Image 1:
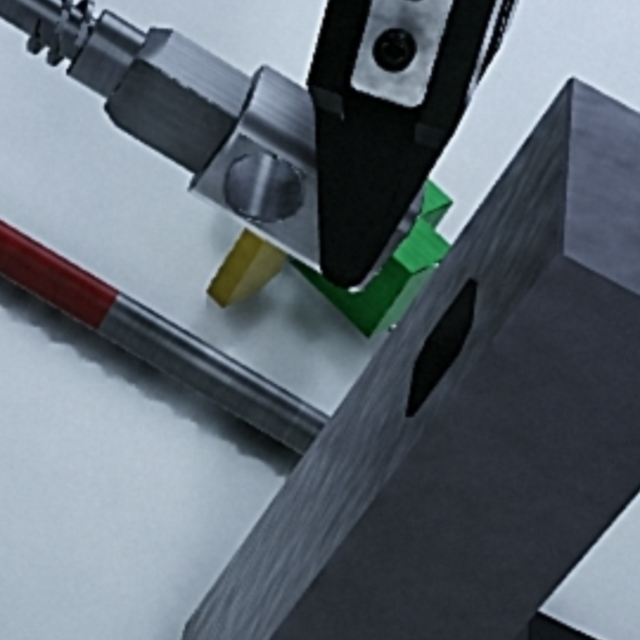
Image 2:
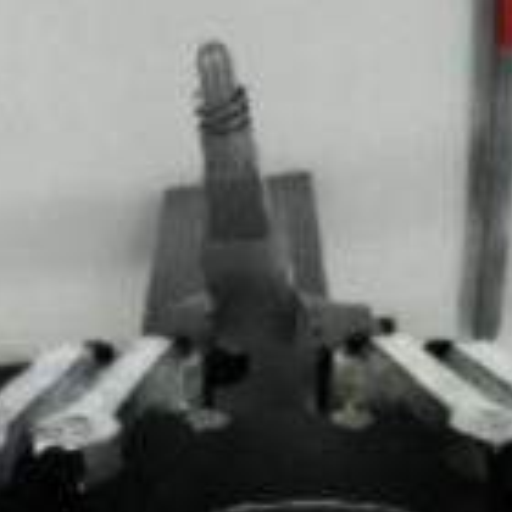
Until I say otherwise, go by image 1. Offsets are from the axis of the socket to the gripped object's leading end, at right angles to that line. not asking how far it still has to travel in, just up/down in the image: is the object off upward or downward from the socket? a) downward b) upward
b

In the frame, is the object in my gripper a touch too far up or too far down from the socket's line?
up

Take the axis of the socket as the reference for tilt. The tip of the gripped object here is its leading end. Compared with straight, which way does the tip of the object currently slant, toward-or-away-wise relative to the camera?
Away from the camera

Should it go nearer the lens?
Yes

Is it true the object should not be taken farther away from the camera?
Yes

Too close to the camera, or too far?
Too far.

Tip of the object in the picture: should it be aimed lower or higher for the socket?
higher

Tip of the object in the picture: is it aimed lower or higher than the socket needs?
lower
